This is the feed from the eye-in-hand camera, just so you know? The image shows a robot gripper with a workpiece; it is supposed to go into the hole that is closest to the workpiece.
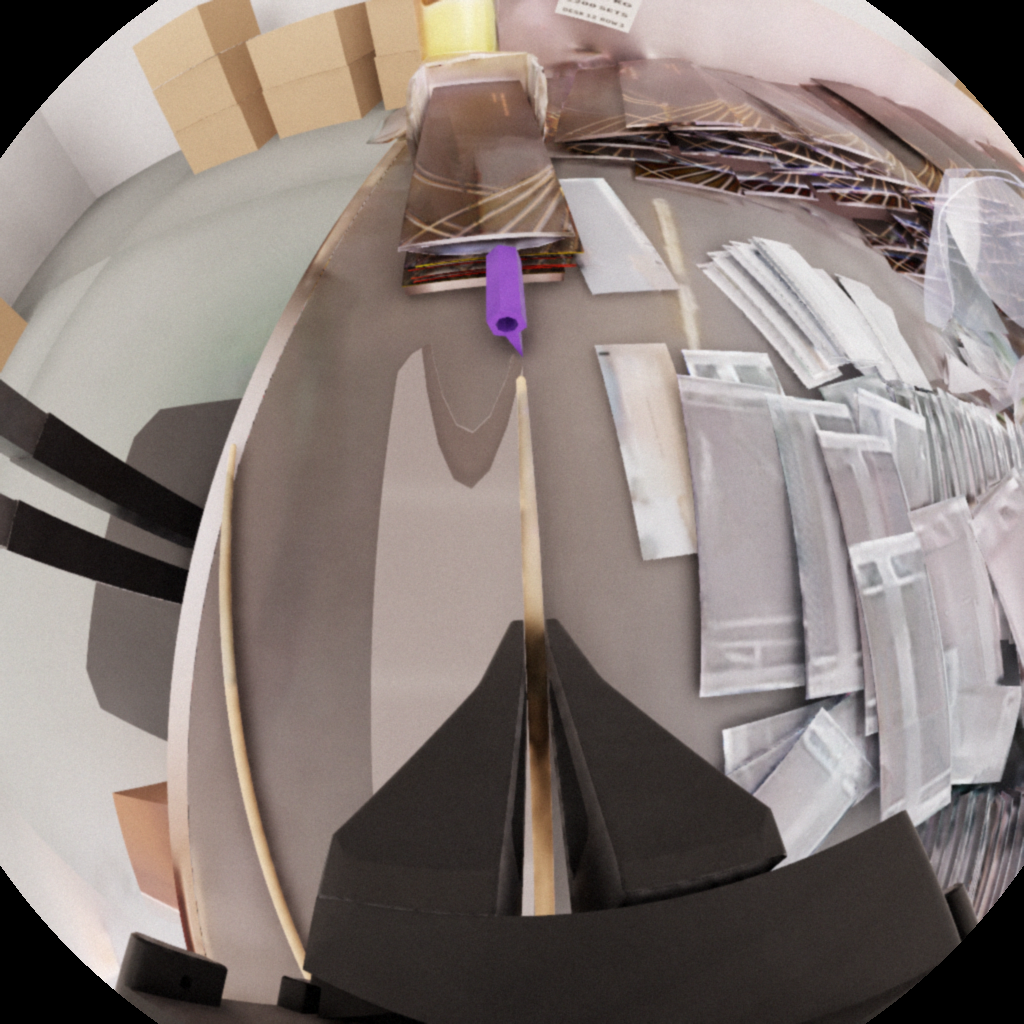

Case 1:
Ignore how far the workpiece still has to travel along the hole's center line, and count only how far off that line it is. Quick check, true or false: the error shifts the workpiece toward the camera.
True
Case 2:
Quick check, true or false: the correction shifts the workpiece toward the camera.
False
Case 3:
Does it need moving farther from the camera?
Yes.
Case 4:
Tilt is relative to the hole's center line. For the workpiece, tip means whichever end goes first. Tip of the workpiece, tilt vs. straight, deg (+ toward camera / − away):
-5.1°
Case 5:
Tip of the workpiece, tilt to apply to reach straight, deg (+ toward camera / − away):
5.1°
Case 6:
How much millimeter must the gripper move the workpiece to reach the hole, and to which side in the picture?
4 mm to the left
